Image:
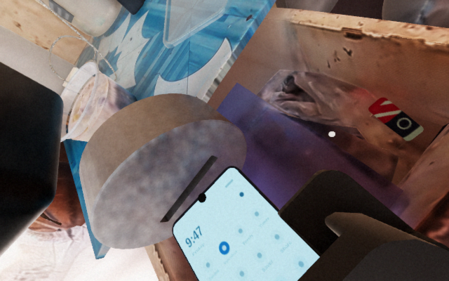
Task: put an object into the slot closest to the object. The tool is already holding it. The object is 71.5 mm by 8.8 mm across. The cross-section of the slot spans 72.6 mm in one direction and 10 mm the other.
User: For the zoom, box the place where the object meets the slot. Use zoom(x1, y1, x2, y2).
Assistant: zoom(100, 41, 340, 281)
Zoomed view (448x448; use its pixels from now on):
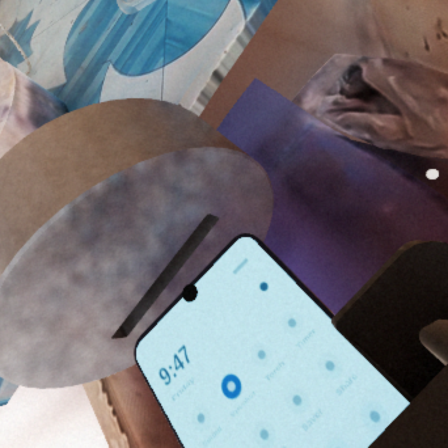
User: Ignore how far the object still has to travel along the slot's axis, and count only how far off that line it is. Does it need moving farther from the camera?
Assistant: Yes.
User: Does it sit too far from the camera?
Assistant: No.
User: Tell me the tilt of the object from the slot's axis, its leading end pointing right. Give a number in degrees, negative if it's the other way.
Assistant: 0
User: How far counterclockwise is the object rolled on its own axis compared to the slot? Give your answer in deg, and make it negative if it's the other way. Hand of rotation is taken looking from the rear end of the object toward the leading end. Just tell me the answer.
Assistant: -8
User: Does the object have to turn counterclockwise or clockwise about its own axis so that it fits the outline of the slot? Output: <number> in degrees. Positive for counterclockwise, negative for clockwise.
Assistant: +8
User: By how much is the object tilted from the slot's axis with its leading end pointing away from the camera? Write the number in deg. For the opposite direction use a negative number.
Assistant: -4
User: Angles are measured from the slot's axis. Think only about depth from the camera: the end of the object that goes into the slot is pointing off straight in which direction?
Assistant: Toward the camera
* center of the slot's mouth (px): [165, 278]
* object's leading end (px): [190, 287]
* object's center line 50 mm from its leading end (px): [269, 394]
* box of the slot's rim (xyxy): [109, 213, 220, 339]
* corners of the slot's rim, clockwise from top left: [207, 213], [220, 217], [126, 337], [109, 339]
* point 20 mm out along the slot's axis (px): [189, 312]
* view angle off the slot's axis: 59°
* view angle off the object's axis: 67°
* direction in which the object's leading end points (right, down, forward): [-0.62, -0.59, 0.51]
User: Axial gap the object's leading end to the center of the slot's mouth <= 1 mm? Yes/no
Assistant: no
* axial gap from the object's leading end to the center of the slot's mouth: 12 mm
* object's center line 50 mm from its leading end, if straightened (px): [269, 393]
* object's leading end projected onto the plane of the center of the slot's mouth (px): [175, 267]
